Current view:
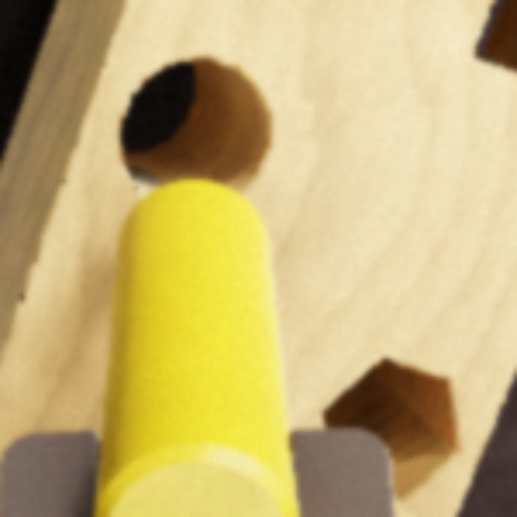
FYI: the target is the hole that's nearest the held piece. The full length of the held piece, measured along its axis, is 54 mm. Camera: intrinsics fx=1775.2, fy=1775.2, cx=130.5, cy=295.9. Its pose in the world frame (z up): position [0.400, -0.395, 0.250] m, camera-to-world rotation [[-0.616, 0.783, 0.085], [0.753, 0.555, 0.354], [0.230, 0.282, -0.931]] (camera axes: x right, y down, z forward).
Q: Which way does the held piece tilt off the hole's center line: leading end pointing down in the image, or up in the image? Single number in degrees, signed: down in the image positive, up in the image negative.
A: -8.8
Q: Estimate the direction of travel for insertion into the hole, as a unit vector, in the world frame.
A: [0.00, 0.00, -1.00]
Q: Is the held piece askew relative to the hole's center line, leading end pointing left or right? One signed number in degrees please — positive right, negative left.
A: +14.7
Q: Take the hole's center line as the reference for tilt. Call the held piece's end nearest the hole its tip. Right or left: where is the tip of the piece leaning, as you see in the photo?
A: right
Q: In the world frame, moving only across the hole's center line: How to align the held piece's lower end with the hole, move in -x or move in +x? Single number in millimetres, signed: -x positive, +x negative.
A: +9.1
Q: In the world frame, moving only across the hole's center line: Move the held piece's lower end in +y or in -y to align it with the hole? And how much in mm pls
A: -y, 4.9 mm
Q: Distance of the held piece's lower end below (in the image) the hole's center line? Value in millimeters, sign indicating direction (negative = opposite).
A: +10.1
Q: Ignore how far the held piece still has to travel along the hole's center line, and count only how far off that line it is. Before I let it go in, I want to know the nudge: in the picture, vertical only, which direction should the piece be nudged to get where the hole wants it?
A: Up
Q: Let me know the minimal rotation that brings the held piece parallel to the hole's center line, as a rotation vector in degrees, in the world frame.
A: [-6, -16, 0]
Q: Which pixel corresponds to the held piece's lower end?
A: [193, 247]
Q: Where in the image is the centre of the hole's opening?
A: [196, 136]
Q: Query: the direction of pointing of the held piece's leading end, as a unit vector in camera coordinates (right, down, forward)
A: [0.03, -0.43, 0.90]
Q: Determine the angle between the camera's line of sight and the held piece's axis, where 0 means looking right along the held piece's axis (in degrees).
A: 24.1°
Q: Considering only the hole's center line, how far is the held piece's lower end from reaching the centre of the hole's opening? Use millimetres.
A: 6.5 mm
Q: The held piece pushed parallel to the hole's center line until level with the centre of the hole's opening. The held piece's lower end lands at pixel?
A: [177, 231]
